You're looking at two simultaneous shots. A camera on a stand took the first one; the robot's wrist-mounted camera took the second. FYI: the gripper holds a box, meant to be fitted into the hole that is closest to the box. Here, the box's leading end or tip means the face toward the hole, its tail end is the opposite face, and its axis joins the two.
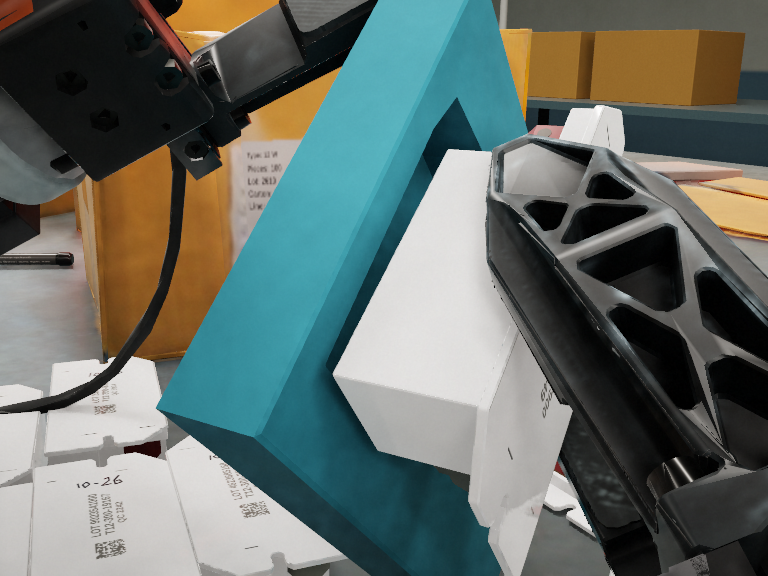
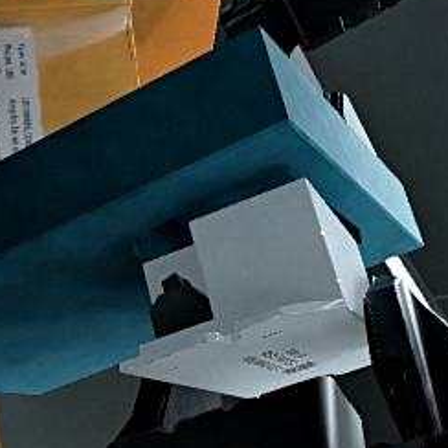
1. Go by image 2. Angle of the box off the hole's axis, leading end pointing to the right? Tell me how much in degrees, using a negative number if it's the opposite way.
-1
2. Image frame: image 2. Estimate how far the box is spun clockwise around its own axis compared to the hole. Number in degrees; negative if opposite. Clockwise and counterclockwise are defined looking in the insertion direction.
+6
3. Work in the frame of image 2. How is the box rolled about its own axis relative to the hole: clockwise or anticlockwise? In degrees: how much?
6 degrees clockwise
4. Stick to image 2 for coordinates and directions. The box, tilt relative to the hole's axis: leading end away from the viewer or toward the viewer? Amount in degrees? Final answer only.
1 degree toward
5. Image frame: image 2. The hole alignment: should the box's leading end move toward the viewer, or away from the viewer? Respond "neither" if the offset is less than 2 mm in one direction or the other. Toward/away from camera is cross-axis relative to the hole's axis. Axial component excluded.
Away
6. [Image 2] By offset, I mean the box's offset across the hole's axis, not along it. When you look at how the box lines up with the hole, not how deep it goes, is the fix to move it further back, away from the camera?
Yes
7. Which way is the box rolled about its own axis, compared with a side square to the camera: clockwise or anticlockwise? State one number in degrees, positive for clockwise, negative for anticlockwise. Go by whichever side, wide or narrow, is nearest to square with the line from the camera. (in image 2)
-13
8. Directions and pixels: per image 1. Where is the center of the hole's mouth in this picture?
(430, 271)
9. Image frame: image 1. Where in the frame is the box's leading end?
(435, 295)
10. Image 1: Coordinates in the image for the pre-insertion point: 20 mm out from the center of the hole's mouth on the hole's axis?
(528, 286)
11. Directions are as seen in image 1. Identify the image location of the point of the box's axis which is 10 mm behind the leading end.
(485, 302)
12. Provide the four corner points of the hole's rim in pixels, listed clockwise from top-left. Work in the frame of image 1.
(457, 76), (502, 206), (403, 460), (324, 365)
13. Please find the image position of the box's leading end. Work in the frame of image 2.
(255, 251)
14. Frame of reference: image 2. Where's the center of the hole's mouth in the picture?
(255, 243)
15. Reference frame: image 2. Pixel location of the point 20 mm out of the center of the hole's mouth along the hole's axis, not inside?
(279, 325)
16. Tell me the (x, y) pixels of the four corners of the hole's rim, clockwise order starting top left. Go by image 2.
(107, 247), (282, 168), (374, 240), (237, 295)
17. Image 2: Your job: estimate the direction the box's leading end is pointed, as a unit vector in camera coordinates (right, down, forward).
[-0.26, -0.92, 0.30]
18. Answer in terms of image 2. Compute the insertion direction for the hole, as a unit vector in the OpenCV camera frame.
[-0.25, -0.91, 0.32]
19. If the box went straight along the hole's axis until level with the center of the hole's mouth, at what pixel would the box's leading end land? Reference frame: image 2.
(251, 235)
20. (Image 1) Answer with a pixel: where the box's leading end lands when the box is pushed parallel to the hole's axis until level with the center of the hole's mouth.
(417, 292)
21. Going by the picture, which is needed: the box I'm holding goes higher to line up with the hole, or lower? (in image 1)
higher
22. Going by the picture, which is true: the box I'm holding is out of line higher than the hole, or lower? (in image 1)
lower
